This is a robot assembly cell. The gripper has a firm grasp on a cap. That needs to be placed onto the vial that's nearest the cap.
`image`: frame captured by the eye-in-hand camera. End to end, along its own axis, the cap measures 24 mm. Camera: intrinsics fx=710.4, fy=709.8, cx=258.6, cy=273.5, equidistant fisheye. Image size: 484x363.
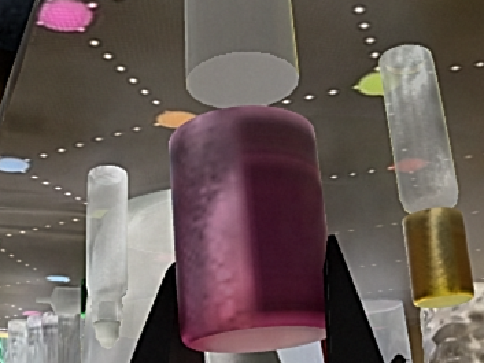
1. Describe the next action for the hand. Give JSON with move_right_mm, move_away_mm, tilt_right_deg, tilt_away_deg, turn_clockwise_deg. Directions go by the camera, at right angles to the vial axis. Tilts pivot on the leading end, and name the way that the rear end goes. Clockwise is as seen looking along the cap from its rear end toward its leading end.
{"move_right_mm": 0.5, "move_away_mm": -5.5, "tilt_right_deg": -2, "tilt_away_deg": 0, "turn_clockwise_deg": 0}
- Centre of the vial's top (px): (242, 82)
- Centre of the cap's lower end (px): (241, 140)
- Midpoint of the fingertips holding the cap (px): (257, 250)
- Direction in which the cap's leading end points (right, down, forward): [-0.09, -0.96, 0.27]
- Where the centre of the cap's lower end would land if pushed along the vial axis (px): (239, 106)
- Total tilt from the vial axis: 2°
